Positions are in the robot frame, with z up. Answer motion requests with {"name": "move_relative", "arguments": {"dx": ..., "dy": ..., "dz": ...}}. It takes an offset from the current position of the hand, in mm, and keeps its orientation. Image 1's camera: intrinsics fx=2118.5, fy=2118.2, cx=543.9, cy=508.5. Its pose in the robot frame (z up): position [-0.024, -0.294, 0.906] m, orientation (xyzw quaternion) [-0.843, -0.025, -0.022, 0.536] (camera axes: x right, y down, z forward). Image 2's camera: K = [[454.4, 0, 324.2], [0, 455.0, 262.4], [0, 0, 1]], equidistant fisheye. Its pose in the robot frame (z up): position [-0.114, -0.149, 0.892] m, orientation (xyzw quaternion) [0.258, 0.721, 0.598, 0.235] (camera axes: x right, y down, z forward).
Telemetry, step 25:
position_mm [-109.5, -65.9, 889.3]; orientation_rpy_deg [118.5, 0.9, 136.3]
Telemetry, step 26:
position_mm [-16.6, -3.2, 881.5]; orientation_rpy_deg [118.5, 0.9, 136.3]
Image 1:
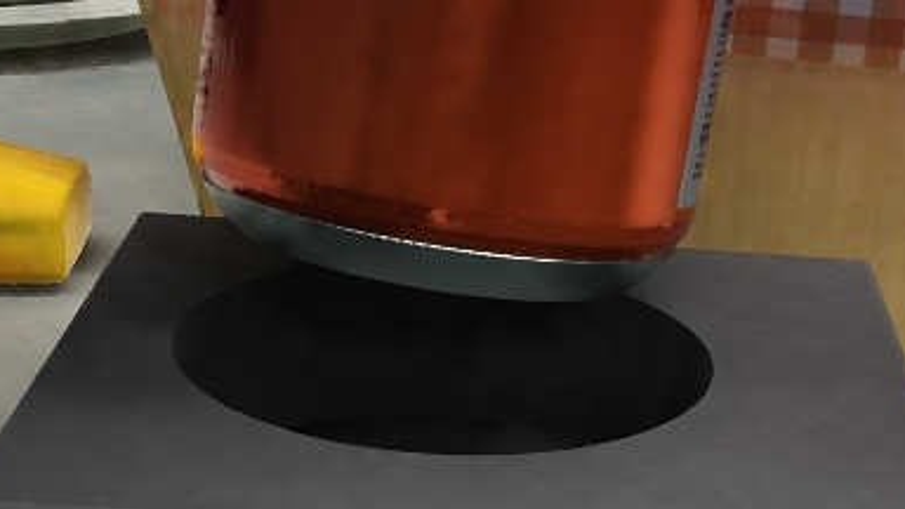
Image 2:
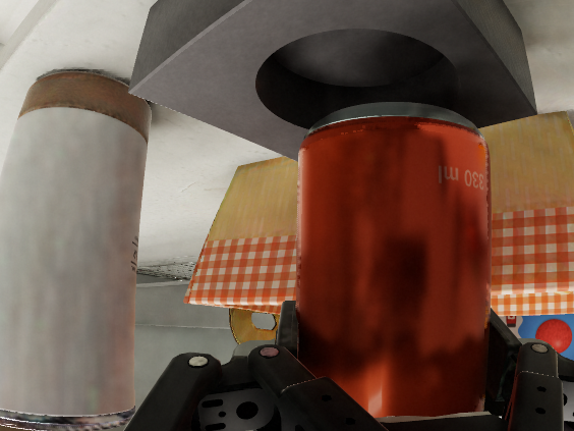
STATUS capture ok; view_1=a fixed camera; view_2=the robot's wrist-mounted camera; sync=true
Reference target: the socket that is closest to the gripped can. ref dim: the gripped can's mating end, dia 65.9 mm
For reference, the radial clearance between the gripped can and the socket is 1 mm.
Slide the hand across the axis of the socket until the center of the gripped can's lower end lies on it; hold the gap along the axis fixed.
{"name": "move_relative", "arguments": {"dx": 2.9, "dy": -17.1, "dz": 0.0}}

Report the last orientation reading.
[118.5, 0.9, 136.3]
